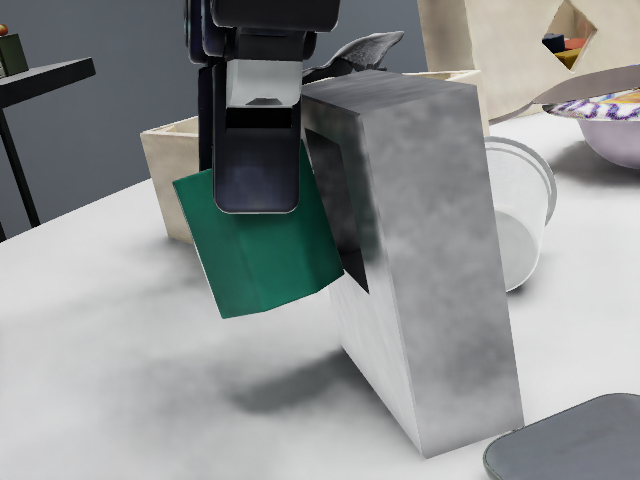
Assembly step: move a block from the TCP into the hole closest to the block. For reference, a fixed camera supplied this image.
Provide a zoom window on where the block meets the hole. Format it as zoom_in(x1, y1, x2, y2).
zoom_in(90, 20, 410, 340)
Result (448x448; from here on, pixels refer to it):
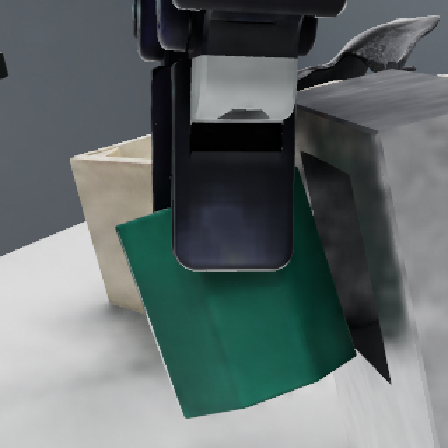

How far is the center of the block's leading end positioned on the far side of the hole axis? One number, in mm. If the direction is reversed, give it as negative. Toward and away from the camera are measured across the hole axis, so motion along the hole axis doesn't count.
9

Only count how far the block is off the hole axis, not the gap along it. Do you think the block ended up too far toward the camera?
No

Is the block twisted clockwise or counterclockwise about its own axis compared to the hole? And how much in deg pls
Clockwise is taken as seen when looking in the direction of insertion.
Counterclockwise, 11°

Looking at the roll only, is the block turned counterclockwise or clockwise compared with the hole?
Counterclockwise

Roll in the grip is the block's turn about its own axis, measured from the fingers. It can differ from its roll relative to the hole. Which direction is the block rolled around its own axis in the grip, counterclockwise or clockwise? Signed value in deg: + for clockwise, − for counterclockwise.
-6

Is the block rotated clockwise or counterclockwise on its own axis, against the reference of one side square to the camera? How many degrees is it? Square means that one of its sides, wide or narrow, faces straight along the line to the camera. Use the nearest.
Clockwise, 5°

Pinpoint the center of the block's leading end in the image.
[320, 260]

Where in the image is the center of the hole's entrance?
[343, 261]

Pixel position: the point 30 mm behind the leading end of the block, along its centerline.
[181, 307]

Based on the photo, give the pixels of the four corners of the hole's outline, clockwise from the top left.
[299, 149], [349, 173], [392, 386], [338, 331]

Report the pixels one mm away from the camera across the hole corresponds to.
1.1

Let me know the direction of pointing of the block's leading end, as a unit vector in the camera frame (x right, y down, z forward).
[0.93, -0.32, 0.18]

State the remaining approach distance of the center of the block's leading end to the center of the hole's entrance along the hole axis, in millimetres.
3 mm

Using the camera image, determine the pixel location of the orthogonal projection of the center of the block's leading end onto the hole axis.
[330, 264]

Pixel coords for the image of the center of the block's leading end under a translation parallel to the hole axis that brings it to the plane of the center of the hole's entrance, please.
[332, 257]
